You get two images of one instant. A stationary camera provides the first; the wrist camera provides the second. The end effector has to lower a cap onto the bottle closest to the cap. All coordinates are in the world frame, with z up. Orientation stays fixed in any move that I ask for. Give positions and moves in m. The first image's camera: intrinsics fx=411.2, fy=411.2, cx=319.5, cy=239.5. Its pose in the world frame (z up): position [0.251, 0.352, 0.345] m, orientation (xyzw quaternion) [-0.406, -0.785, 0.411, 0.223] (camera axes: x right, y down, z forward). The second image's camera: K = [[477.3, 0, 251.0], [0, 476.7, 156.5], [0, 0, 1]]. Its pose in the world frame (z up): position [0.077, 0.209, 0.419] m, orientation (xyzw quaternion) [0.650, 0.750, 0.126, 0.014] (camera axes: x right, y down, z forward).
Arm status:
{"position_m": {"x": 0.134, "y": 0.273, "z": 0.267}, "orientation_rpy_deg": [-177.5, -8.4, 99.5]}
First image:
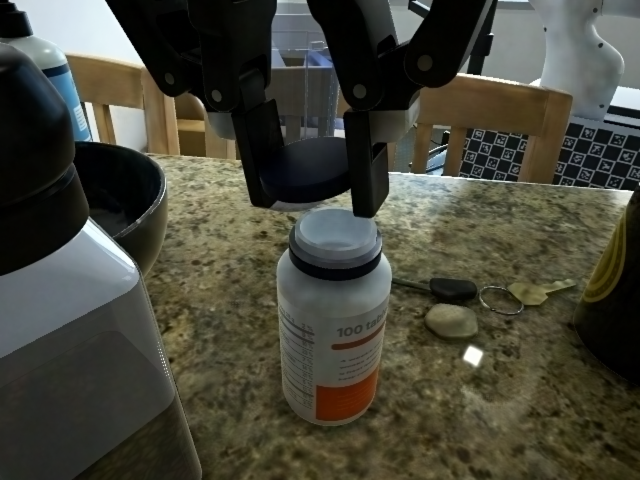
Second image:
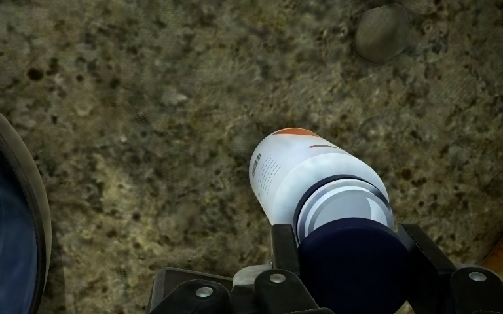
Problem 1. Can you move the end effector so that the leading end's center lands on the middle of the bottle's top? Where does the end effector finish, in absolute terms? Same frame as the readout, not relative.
{"x": 0.129, "y": 0.281, "z": 0.244}

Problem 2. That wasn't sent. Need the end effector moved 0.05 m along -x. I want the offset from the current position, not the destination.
{"x": -0.050, "y": 0.000, "z": 0.000}
